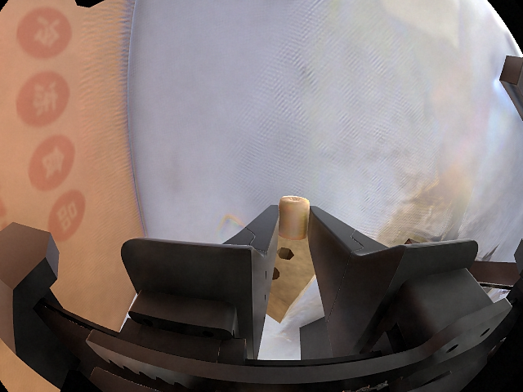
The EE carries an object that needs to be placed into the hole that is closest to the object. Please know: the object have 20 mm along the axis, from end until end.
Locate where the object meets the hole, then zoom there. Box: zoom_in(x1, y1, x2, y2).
zoom_in(190, 160, 360, 330)
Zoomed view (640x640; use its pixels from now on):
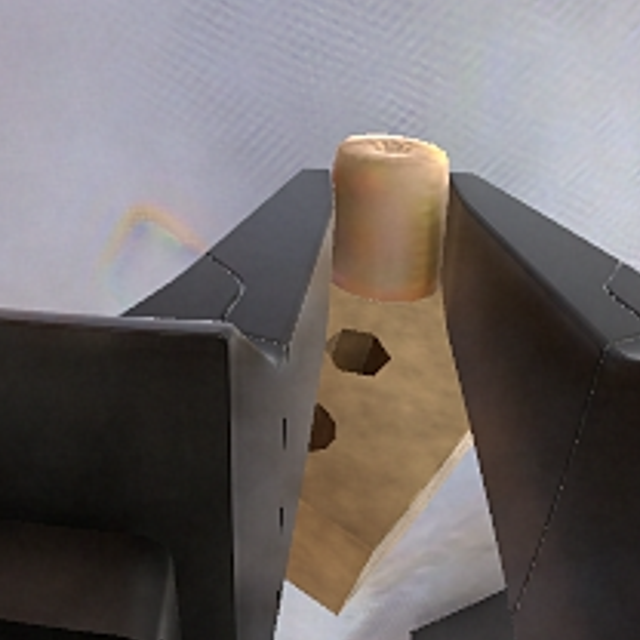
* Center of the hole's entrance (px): (286, 417)
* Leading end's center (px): (381, 280)
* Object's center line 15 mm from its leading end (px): (389, 180)
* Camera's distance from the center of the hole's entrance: 14.0 cm
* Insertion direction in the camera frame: [-0.17, 0.84, 0.51]
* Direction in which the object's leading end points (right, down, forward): [-0.01, 0.93, 0.36]
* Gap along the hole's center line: 35.1 mm

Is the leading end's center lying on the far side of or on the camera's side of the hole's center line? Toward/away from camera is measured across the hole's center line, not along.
Camera's side

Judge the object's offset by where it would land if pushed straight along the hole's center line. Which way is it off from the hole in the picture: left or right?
Right

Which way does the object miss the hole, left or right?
right

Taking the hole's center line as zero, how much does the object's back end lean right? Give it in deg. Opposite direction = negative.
-12

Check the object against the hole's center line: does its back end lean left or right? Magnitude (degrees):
Left, 12°
